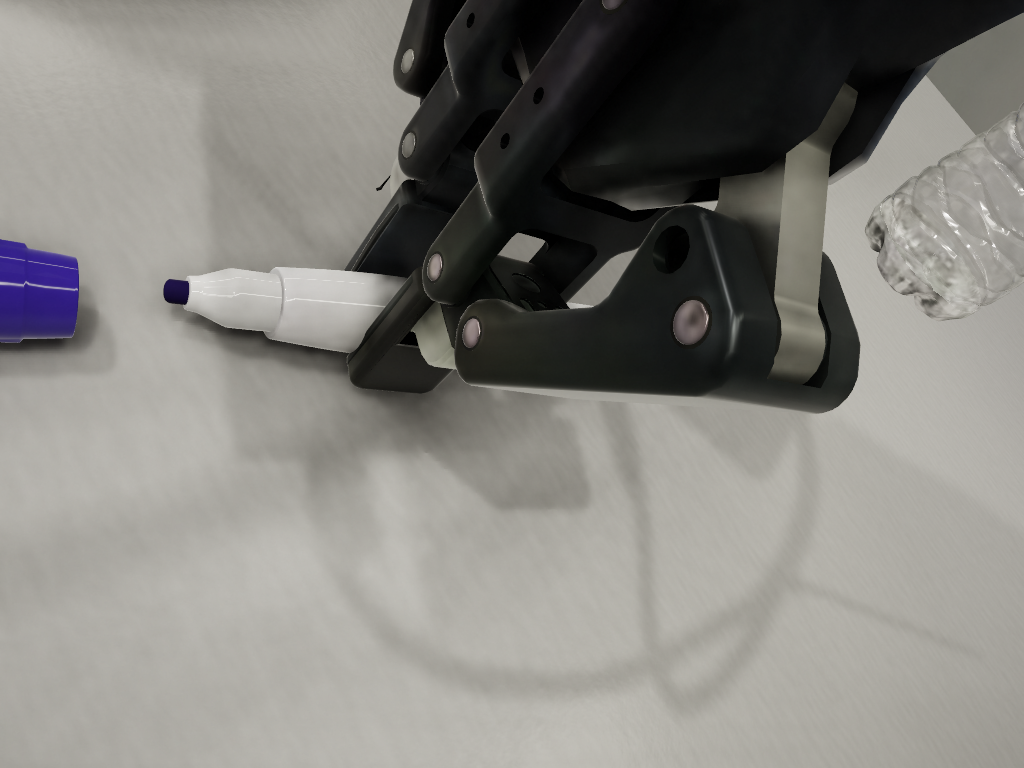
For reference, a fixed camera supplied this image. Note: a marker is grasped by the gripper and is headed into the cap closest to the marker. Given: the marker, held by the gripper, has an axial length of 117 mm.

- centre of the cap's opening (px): (73, 297)
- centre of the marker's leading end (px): (161, 289)
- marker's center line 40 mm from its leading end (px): (355, 312)
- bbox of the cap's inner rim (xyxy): [69, 262, 78, 332]
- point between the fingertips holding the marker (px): (381, 338)
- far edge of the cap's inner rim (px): (69, 296)
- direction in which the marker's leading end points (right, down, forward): [-0.82, -0.06, -0.57]
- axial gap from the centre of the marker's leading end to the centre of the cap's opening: 15.0 mm
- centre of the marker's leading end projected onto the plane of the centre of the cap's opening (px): (73, 281)

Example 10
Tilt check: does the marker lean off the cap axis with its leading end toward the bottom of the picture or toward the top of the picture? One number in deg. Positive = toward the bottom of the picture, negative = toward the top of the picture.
-1

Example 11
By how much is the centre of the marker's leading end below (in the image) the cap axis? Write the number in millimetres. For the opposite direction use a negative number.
-2.9

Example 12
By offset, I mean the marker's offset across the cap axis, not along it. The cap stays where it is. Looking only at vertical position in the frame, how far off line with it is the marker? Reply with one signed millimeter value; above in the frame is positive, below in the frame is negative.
+2.9 mm

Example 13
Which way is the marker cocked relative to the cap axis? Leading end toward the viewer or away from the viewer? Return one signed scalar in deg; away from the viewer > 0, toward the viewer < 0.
0
